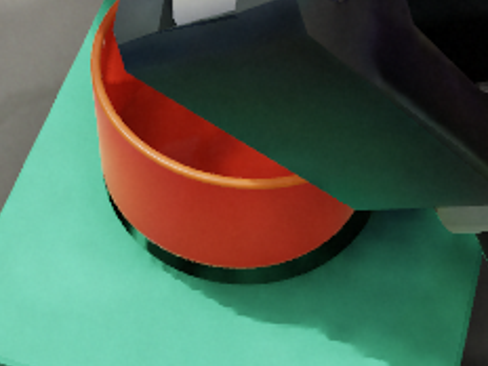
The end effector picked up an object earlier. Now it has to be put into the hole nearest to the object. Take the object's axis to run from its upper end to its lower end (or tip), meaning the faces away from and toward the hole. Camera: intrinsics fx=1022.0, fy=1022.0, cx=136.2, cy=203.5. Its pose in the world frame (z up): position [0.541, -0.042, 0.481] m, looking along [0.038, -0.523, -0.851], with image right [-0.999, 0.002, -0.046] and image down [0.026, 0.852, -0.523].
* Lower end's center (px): (230, 160)
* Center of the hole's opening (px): (240, 158)
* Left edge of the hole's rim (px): (100, 149)
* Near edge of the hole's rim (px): (232, 284)
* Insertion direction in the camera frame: [0.05, 0.52, 0.85]
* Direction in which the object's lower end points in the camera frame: [-0.02, 0.58, 0.81]
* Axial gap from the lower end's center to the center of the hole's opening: 0.40 cm
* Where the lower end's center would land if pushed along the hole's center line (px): (230, 170)

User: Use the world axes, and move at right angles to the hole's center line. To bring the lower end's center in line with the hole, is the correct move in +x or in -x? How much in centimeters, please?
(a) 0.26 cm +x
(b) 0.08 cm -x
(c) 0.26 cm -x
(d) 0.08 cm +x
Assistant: c

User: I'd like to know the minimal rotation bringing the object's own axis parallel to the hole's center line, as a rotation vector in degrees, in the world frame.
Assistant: [-4, 4, 0]

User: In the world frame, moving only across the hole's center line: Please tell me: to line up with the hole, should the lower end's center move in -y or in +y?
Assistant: -y

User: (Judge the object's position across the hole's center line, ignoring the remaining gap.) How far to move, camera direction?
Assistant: 3.4 mm away from the camera.

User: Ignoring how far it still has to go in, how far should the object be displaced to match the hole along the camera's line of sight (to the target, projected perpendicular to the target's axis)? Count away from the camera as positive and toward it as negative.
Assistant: +3.4 mm

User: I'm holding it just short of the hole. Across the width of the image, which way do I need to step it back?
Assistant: To the right.

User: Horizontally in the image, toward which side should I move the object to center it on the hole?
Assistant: The right.

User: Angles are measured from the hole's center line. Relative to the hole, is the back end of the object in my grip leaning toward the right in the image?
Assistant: Yes

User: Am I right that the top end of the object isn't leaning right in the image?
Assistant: No

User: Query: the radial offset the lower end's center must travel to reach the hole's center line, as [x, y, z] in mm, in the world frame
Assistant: [-2.6, -3.2, 0.0]

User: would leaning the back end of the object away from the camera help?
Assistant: no

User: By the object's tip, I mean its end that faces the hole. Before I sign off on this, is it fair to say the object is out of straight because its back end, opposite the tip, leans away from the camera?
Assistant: Yes

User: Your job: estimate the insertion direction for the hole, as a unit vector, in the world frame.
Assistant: [0.00, 0.00, -1.00]
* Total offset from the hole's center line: 0.41 cm
